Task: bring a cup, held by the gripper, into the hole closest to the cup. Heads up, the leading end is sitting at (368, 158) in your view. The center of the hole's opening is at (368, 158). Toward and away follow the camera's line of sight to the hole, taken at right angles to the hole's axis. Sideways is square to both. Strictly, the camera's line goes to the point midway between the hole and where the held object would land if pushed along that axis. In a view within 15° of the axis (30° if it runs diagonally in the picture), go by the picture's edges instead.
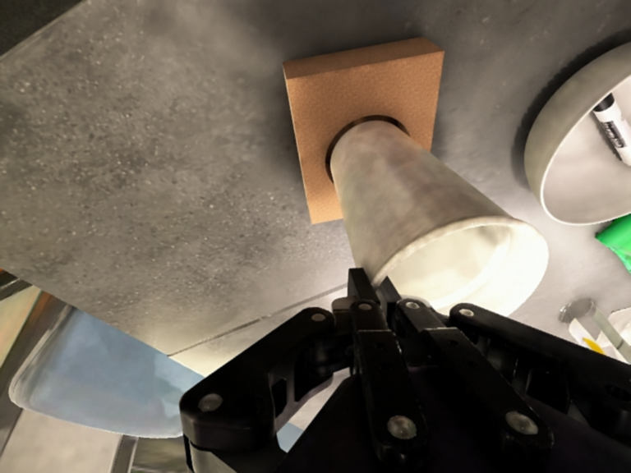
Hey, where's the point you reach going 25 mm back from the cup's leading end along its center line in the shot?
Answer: (378, 173)
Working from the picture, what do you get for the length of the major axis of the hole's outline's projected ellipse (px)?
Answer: 91
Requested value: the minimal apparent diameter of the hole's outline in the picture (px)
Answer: 73
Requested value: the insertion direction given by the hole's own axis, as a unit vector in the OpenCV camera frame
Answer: [-0.15, -0.68, 0.71]
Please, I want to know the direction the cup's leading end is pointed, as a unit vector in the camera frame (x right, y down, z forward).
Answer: [-0.17, -0.63, 0.76]
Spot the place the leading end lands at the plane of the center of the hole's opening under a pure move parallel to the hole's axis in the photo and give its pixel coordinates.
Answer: (367, 157)
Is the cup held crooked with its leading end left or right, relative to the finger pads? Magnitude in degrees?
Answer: 7° left
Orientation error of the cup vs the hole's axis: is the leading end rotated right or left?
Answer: Left
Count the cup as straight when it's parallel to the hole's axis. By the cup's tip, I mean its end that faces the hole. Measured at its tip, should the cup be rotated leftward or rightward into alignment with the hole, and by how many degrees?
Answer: Rightward, 3°
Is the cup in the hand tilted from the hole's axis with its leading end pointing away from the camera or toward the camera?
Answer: Away
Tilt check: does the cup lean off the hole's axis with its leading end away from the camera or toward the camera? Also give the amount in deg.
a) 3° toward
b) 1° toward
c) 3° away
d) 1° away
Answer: c
